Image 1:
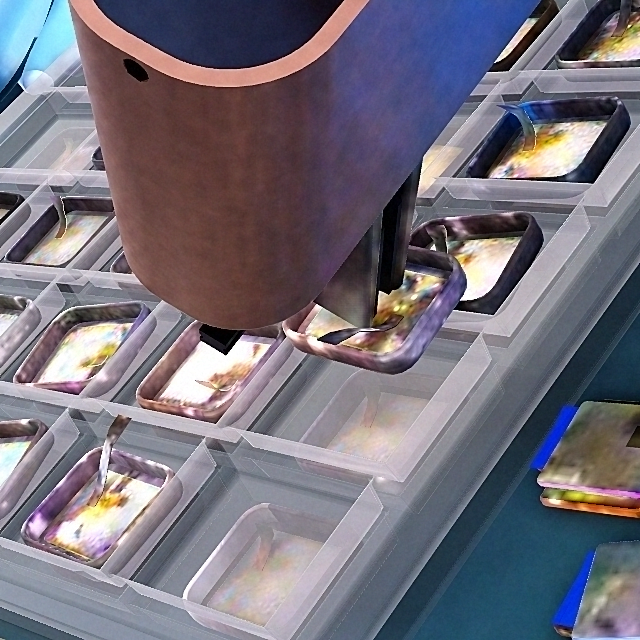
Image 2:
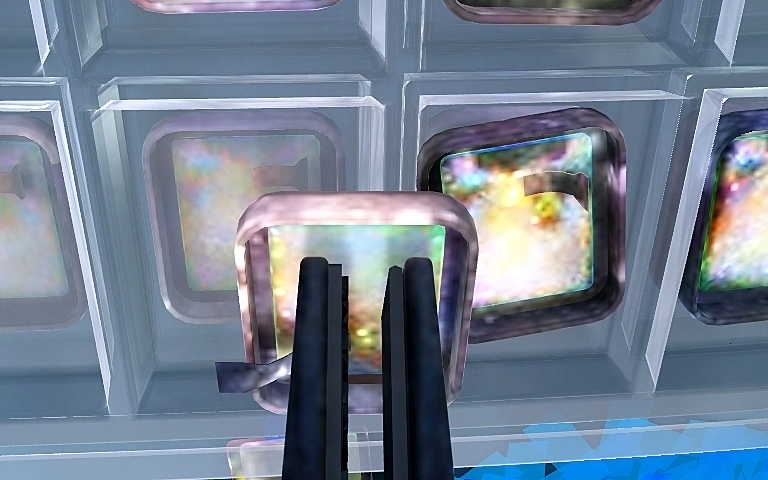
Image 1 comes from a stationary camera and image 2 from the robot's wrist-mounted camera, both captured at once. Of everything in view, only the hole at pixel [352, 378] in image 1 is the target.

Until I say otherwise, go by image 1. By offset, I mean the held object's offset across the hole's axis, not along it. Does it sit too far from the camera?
Yes.
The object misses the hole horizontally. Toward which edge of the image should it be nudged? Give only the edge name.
left
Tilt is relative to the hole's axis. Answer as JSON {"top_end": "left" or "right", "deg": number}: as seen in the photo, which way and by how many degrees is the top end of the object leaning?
{"top_end": "right", "deg": 2}
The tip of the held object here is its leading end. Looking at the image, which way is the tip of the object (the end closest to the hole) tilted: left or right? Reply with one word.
left
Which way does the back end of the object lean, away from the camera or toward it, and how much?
Toward the camera, 9 degrees.
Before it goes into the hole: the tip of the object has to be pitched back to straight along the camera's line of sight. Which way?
Toward the lens
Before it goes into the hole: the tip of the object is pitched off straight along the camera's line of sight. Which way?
Away from the lens
